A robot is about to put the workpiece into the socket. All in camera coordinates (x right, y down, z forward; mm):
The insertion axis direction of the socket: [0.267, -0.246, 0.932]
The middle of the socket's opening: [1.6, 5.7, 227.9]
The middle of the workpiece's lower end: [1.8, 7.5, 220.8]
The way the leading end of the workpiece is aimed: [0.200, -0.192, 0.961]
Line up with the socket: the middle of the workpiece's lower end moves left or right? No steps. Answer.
Left

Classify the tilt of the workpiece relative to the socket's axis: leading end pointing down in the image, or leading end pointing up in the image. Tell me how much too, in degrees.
Down, 3.4°

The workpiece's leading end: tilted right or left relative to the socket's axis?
Left
